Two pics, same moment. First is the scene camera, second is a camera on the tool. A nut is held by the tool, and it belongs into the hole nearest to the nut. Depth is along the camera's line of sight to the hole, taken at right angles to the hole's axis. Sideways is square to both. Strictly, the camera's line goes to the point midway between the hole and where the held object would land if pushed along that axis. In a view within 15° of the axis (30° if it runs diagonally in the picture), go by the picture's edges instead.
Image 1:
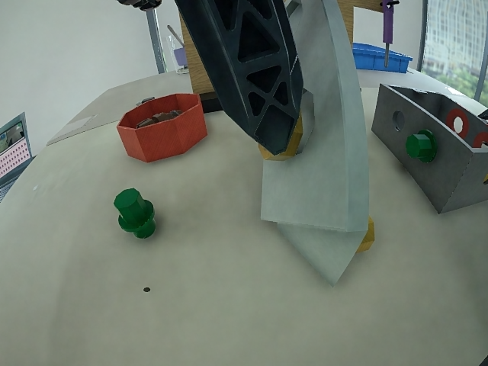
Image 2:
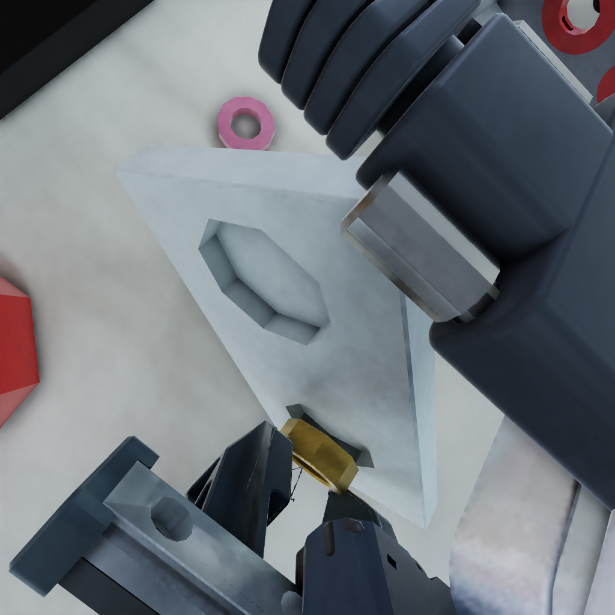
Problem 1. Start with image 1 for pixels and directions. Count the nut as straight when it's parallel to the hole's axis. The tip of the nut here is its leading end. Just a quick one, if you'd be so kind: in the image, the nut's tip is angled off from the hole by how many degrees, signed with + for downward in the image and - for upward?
-4.6°
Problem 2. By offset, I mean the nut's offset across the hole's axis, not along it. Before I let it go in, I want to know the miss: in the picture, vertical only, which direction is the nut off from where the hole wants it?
Down
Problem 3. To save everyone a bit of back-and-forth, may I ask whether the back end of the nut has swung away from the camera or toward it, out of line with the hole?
Away
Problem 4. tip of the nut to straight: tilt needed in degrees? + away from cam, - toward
+1.6°
